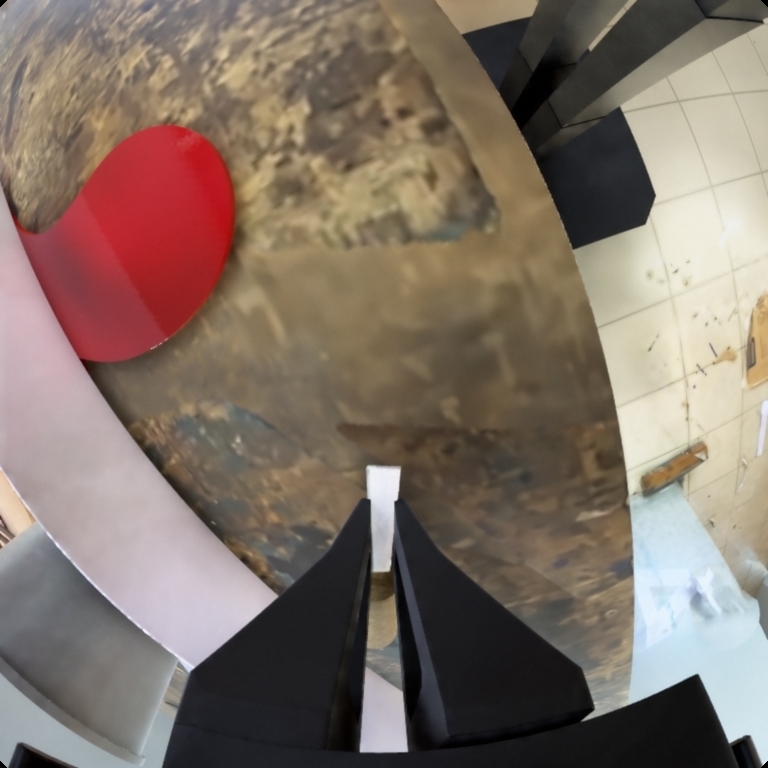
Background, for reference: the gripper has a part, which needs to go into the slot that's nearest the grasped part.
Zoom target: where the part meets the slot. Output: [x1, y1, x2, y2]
[320, 480, 440, 600]
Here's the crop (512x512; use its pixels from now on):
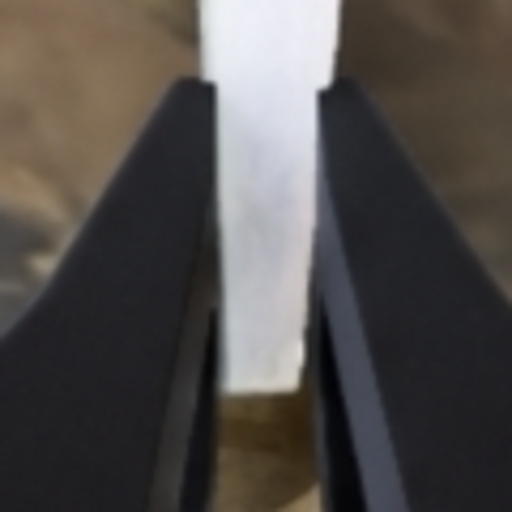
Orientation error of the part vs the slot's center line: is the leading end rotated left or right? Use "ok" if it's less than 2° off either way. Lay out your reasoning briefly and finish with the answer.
Leading end at (258, 389)
30 mm back along its center line: (267, 47)
If it were straight, that would be at (260, 100)
The difference has a component of 8.6 px right
At about 15.49 px/mm, that's 8.6 / 15.49 = 0.6 mm
Its back end leans asin(0.6 / 30) = 1° that way, so its leading end points left
Answer: ok
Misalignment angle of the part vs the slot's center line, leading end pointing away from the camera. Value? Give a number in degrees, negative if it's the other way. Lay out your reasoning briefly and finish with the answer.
If it were straight, the part would be seen about 38° from end-on
It's seen about 49° from end-on
Its back end leans 49 - 38 = 11° farther from the camera, so its leading end points closer to the camera
Answer: -11
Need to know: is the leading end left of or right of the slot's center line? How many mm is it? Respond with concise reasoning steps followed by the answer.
Leading end at (258, 389), slot at (228, 432)
Gap along the axis ≈ 5.4 mm
Pushed straight in, it lands at (258, 430)
Its miss has a component of 30.4 px right
Scale that way ≈ 13.01 px/mm
Offset = 30.4 / 13.01 = 2.3 mm
Answer: 2.3 mm right
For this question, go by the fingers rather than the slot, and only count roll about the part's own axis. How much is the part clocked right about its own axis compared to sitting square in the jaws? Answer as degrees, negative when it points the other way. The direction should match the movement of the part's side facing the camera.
-9
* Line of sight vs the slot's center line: 36°
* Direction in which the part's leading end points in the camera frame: [-0.02, 0.98, 0.20]
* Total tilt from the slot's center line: 12°
